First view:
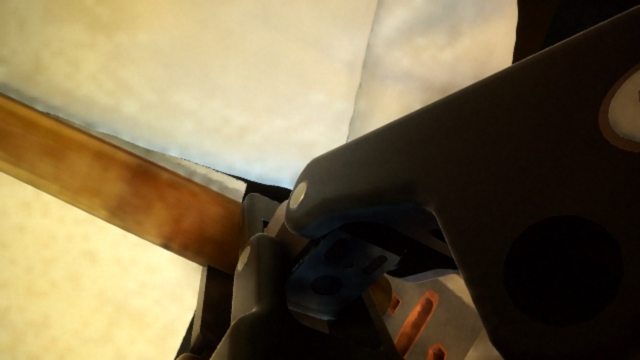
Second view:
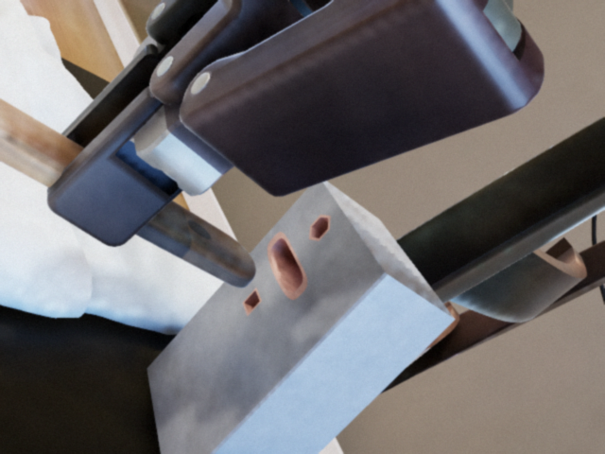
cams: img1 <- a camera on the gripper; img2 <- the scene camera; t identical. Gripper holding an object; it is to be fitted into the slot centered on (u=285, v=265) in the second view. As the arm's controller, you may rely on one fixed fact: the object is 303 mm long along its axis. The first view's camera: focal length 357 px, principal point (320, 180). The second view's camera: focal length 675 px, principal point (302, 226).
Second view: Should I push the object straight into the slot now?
Not yet. Move the object 6.8 mm toward the top of the picture and 2.3 mm to the near side. Then push it straight in.
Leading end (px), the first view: (382, 308)
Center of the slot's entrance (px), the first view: (412, 328)
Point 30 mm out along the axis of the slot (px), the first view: (340, 296)
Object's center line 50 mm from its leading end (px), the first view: (257, 250)
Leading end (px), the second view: (247, 269)
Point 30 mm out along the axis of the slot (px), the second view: (207, 219)
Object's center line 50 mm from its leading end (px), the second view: (99, 187)
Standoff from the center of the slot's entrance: 9.3 mm
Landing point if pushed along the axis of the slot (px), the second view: (270, 282)
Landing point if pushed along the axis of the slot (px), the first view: (402, 317)
